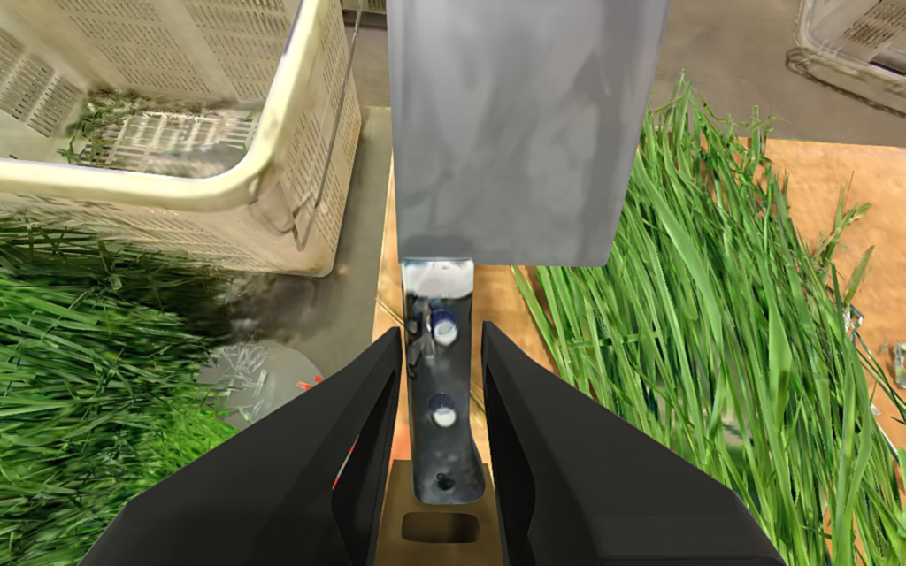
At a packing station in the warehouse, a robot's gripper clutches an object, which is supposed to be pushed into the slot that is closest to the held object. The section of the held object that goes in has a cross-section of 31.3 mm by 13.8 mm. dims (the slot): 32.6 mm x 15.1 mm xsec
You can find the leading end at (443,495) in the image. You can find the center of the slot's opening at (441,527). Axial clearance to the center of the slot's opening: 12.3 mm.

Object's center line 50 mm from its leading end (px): (455,397)
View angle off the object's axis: 37 deg
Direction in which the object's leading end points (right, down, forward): [-0.10, 0.94, 0.33]
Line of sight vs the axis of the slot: 47 deg
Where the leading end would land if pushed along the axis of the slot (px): (441,523)

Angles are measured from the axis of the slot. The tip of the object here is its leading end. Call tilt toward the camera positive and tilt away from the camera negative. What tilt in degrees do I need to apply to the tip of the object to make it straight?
+14°

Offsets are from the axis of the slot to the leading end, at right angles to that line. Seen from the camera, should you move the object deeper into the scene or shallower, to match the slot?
Shallower

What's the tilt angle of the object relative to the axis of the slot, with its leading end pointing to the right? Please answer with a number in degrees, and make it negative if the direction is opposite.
-1

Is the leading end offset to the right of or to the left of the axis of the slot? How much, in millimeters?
0.0 mm
